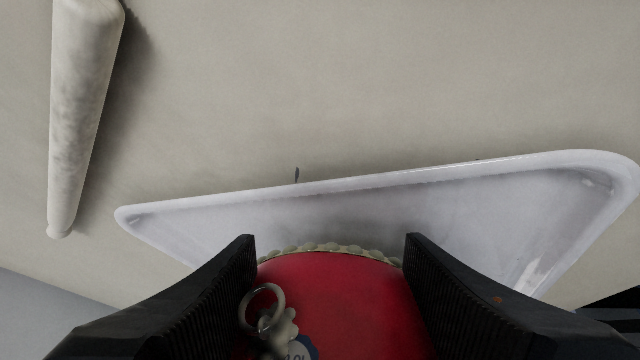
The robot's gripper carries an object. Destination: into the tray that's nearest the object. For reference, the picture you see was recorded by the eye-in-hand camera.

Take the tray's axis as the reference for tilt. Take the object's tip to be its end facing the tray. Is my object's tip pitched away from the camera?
Yes.
